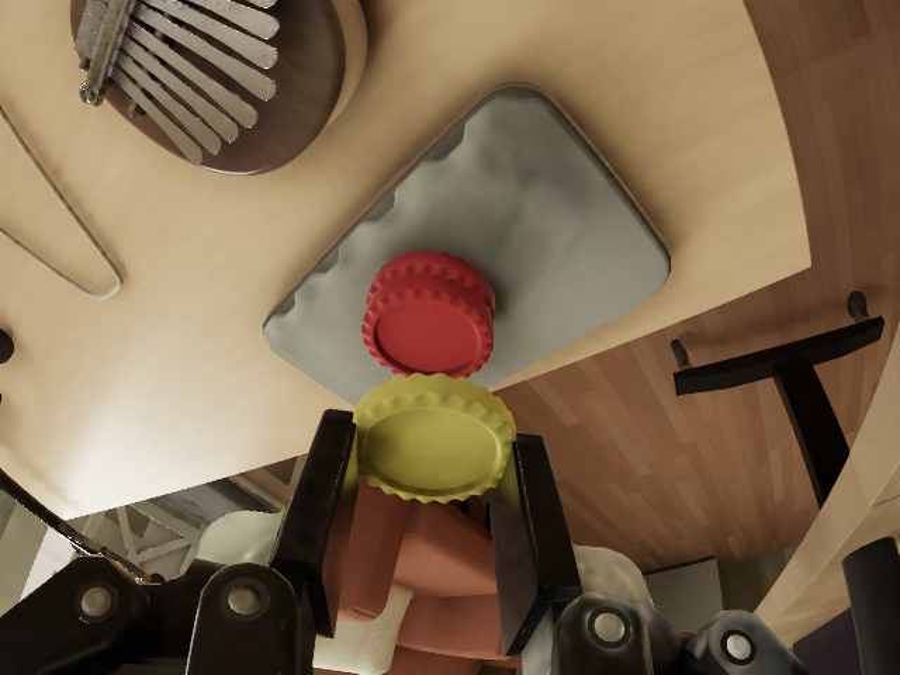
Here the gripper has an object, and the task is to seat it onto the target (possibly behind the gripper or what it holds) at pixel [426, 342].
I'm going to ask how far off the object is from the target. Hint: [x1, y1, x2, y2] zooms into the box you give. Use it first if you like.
[240, 200, 630, 590]
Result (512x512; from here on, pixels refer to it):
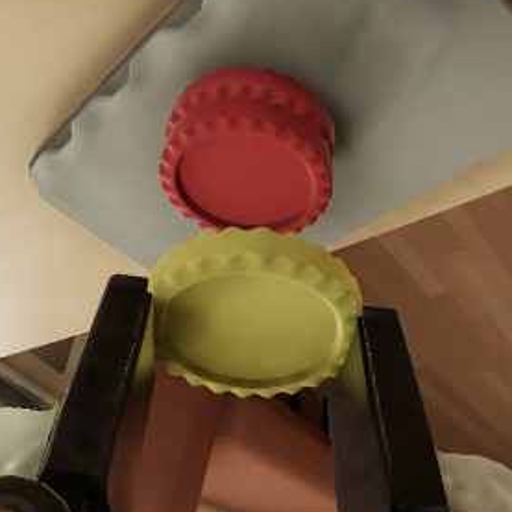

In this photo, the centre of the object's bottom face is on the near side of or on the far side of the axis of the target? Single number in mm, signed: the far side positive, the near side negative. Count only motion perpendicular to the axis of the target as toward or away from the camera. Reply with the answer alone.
-4.2

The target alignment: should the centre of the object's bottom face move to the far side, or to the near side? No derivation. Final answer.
far side

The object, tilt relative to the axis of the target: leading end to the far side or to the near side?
far side

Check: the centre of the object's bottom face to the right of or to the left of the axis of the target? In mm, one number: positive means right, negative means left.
4.6

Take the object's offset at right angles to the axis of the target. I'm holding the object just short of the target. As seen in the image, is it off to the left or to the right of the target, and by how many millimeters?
To the right, 4.6 mm

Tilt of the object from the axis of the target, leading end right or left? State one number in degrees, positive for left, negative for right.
4

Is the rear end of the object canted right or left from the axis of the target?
right
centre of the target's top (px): (244, 187)
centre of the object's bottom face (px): (252, 306)
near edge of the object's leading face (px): (267, 225)
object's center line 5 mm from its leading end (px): (250, 332)
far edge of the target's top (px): (236, 241)
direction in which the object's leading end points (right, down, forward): [0.02, -0.60, 0.80]
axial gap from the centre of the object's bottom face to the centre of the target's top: 27.5 mm
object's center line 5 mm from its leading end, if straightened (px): (248, 335)
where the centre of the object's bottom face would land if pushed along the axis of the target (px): (272, 175)
